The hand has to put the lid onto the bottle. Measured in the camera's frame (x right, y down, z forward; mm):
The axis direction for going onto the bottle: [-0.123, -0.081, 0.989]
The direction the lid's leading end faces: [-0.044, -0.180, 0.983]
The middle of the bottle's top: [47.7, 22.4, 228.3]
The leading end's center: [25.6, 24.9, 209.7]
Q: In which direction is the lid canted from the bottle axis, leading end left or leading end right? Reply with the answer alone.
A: Right
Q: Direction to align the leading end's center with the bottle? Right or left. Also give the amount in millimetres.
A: Right, 24.2 mm
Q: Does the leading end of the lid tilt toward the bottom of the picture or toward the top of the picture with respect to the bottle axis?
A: Up
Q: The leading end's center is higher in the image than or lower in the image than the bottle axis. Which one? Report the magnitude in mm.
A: Lower, 0.9 mm
